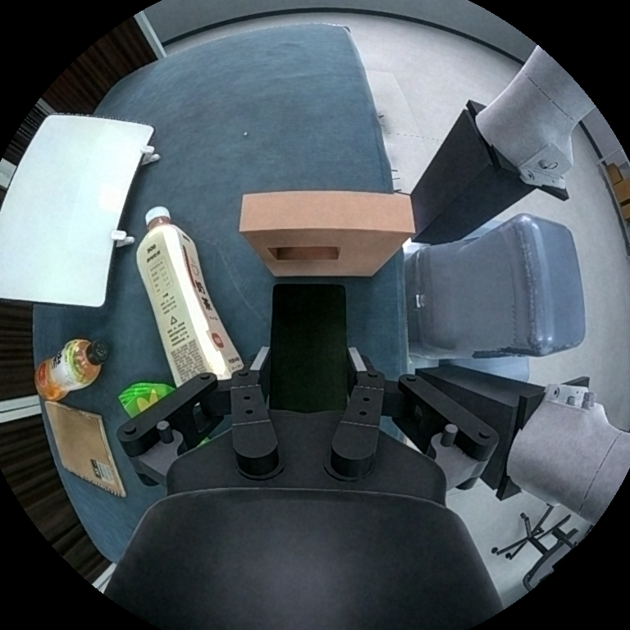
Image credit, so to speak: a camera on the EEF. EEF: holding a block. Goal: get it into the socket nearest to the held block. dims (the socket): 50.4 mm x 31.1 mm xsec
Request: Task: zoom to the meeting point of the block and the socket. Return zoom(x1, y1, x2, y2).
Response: zoom(230, 180, 500, 450)
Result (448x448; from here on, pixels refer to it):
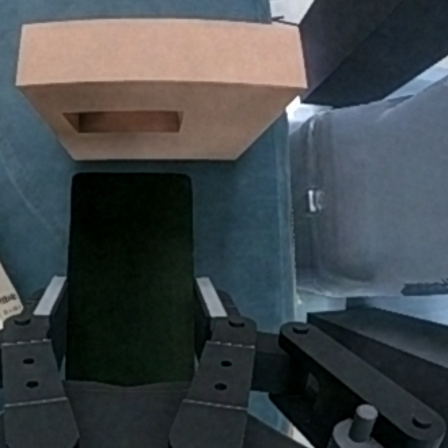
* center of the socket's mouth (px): [124, 122]
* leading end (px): [131, 184]
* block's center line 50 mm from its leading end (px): [130, 300]
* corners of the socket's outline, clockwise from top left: [61, 112], [185, 110], [178, 132], [74, 133]
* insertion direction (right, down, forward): [0.00, -1.00, 0.06]
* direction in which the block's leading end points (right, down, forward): [0.01, -0.96, 0.26]
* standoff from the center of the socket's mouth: 27.3 mm
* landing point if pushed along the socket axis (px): [131, 123]
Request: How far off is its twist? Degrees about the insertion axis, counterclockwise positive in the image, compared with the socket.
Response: -3
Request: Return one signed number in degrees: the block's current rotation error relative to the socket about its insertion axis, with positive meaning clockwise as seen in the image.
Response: 3
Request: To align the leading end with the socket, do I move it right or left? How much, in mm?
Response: left, 3.2 mm
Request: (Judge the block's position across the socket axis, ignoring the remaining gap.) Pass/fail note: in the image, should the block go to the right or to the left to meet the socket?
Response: To the left
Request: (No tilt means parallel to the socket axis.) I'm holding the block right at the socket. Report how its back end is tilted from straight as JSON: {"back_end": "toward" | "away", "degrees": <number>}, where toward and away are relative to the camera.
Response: {"back_end": "toward", "degrees": 12}
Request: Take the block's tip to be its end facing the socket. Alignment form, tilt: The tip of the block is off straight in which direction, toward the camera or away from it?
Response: The tip is off straight by 12° away from the camera.
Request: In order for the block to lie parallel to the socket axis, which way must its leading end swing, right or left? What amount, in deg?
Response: left, 1°
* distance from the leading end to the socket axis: 3.7 mm
